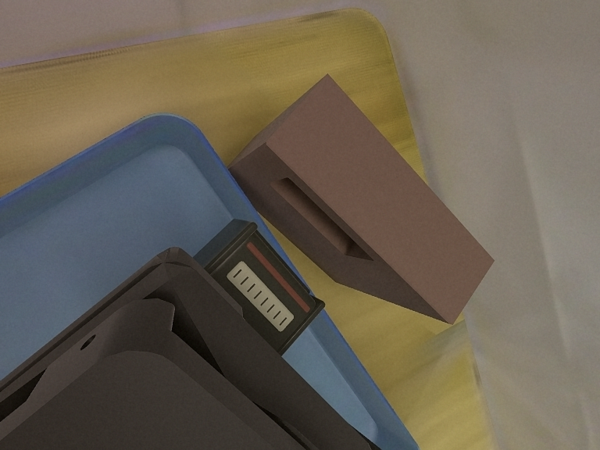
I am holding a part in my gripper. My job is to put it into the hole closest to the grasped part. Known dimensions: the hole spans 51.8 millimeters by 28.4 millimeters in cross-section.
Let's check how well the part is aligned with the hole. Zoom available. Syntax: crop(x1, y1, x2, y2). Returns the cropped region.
crop(210, 140, 480, 410)
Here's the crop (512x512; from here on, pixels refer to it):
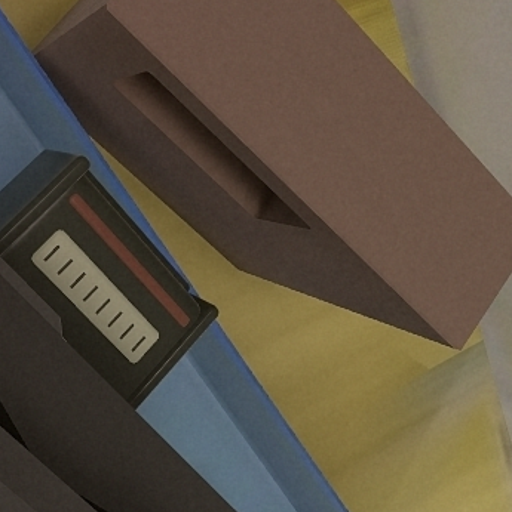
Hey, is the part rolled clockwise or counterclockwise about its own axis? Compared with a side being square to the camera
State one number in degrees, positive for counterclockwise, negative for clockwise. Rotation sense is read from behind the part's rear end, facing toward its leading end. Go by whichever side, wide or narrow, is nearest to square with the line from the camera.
-24
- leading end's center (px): (136, 225)
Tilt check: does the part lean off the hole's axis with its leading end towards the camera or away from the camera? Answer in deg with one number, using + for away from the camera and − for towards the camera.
+4
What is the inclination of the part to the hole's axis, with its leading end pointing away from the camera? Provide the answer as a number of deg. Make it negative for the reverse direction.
+4
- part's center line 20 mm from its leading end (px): (73, 290)
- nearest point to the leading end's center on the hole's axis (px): (144, 231)
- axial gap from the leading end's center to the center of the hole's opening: 23.4 mm
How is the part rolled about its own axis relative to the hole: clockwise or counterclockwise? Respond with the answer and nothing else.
clockwise
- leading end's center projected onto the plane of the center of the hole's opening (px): (199, 147)
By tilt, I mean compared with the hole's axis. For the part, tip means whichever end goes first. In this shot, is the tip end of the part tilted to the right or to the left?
It's tilted to the right.
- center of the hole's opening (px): (207, 153)
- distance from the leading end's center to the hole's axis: 2.4 mm
